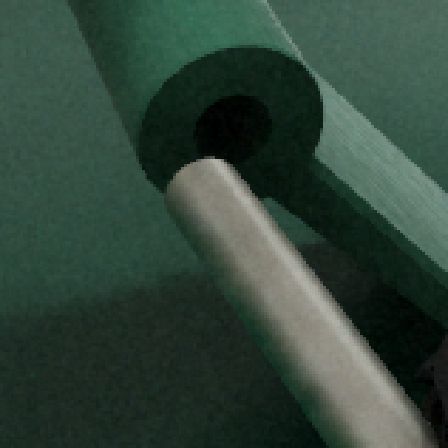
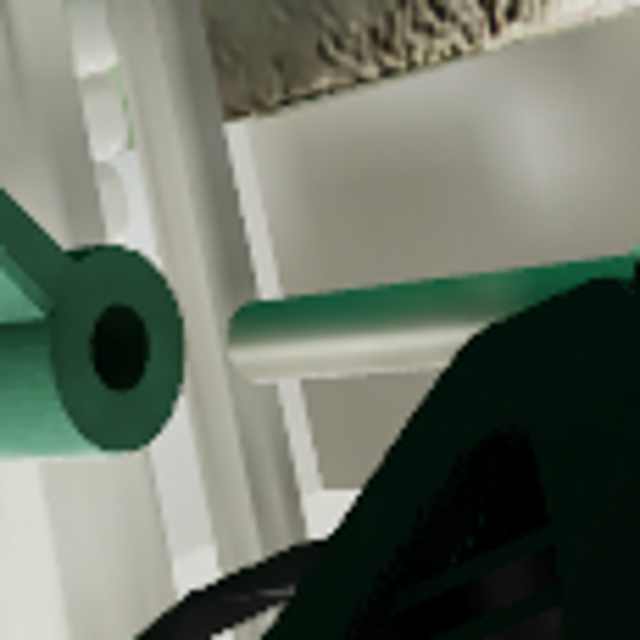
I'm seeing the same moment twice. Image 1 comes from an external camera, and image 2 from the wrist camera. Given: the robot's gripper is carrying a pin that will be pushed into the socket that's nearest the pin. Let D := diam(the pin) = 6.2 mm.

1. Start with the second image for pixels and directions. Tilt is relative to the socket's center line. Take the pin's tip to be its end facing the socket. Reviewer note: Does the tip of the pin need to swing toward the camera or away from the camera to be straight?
The tip needs to swing 8° toward the camera.
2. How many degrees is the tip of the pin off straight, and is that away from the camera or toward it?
8°, away from the camera
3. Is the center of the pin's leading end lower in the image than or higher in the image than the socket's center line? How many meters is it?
lower, 0.0005 m
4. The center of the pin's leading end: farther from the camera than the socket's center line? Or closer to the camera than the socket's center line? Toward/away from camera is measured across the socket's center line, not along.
farther
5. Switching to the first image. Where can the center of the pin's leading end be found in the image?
[198, 187]
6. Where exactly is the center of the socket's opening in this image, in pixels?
[233, 130]
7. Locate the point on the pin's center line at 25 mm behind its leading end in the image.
[342, 385]
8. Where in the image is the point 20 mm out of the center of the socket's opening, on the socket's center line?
[307, 267]
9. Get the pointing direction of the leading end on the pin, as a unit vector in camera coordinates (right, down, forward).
[-0.50, -0.49, 0.71]
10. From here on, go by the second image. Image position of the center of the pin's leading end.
[250, 342]
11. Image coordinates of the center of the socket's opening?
[120, 347]
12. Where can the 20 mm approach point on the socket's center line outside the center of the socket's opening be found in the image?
[304, 330]
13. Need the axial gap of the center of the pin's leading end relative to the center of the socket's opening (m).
0.0094 m
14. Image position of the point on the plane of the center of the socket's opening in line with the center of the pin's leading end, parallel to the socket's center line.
[167, 349]
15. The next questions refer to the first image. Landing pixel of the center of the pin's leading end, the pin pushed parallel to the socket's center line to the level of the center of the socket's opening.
[168, 125]
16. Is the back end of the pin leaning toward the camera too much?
No
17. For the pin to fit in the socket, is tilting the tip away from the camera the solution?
Yes
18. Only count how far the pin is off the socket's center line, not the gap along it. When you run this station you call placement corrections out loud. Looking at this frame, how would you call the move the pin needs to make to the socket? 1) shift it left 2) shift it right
2
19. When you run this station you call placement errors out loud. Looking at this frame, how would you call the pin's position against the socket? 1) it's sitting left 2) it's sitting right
1
